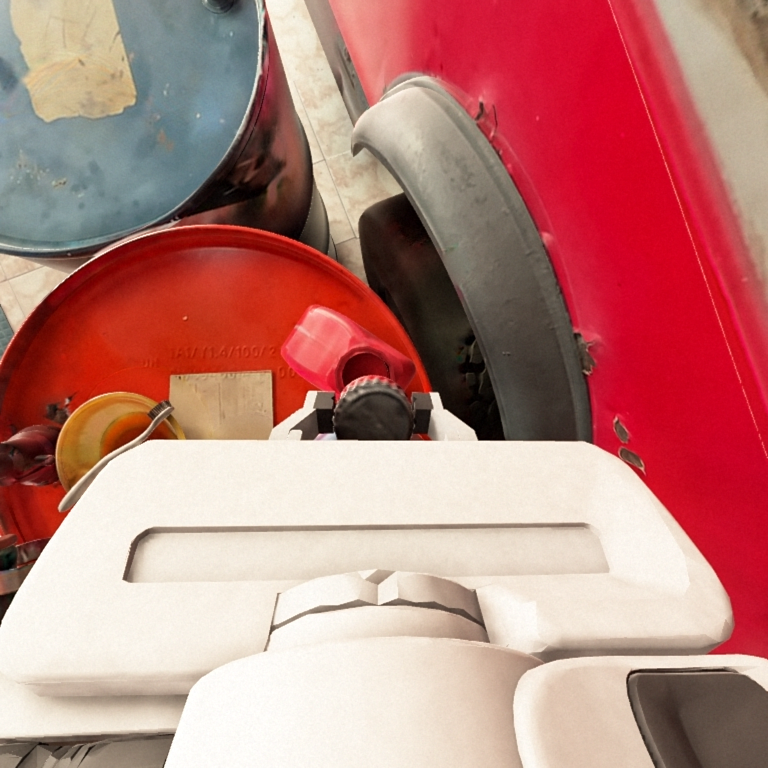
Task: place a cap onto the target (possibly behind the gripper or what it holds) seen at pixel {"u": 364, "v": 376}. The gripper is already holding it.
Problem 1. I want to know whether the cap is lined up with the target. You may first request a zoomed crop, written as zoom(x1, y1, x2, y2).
zoom(250, 270, 490, 510)
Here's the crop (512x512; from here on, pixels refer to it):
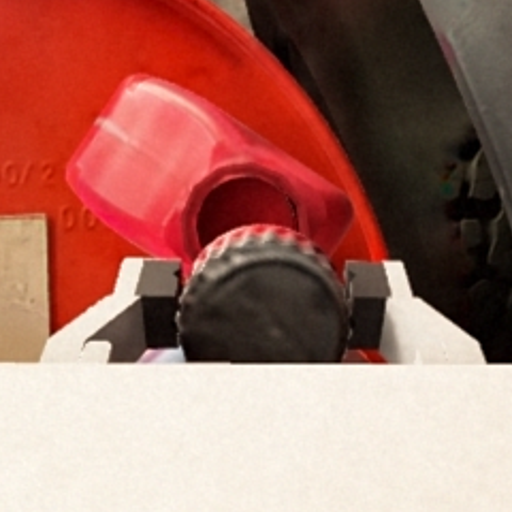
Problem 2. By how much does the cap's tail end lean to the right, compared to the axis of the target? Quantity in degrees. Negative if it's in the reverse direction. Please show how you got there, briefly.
Leading end at [263, 305]
20 mm back along its center line: [264, 322]
If it were straight, that would be at [264, 315]
The difference has a component of 0.0 px to the right
At about 4.08 px/mm, that's 0.0 / 4.08 = 0.0 mm
Its tail end leans asin(0.0 / 20) = 0° that way
=> 0
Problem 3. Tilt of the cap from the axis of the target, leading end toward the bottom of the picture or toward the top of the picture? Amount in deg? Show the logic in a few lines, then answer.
Leading end at [263, 305]
20 mm back along its center line: [264, 322]
If it were straight, that would be at [264, 315]
The difference has a component of 7.3 px toward the bottom of the picture
At about 4.06 px/mm, that's 7.3 / 4.06 = 1.8 mm
Its tail end leans asin(1.8 / 20) = 5° that way, so its leading end points toward the top of the picture
=> Up, 5 degrees
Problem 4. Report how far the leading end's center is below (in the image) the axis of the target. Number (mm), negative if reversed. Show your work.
Leading end at [263, 305], target at [244, 227]
Gap along the axis ≈ 15.2 mm
Pushed straight on, it lands at [263, 299]
Its miss has a component of 72.2 px toward the bottom of the picture
Scale that way ≈ 3.35 px/mm
Offset = 72.2 / 3.35 = 21.6 mm
=> 21.6
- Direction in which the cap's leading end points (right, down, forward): [-0.04, -0.12, 0.99]
